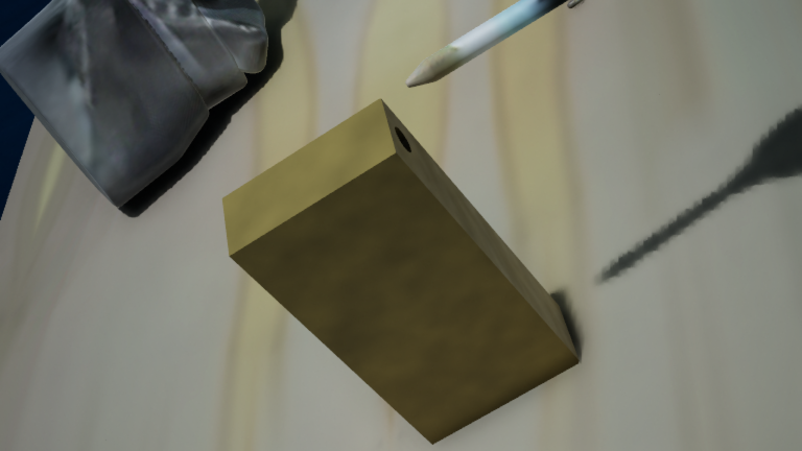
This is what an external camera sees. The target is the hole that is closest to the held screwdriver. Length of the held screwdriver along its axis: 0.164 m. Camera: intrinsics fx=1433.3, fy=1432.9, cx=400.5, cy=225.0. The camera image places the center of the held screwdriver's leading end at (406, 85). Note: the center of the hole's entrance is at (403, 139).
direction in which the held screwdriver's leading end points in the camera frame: [-0.84, 0.54, 0.05]
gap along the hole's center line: 7.8 mm
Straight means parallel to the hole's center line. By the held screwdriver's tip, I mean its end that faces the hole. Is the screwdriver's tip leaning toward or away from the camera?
It's leaning toward the camera.
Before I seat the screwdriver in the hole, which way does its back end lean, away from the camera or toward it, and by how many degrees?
Away from the camera, by 11.5 degrees.
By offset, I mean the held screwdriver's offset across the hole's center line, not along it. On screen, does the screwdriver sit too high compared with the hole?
Yes
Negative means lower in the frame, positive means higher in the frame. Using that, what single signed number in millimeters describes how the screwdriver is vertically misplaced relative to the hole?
+9.8 mm
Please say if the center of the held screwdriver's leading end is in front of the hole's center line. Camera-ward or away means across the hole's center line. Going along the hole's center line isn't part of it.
yes
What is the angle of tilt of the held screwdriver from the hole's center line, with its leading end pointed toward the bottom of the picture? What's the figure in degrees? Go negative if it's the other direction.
0.4
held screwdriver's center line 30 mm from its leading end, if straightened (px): (521, 12)
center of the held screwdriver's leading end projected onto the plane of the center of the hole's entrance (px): (377, 103)
